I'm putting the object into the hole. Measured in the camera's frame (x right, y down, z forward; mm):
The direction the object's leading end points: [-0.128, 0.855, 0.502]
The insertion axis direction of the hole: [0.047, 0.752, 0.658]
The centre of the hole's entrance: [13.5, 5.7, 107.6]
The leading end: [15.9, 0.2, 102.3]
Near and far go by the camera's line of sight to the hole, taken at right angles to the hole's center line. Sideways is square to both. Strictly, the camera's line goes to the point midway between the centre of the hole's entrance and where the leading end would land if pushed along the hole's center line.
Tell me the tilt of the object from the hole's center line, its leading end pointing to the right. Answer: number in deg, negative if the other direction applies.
-8.4

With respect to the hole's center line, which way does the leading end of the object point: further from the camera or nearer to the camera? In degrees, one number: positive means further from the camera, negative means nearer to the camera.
-12.2

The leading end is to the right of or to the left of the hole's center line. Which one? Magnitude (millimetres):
right, 2.8 mm

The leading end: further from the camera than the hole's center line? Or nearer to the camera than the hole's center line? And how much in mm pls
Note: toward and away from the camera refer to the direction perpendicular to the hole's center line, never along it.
0.0 mm
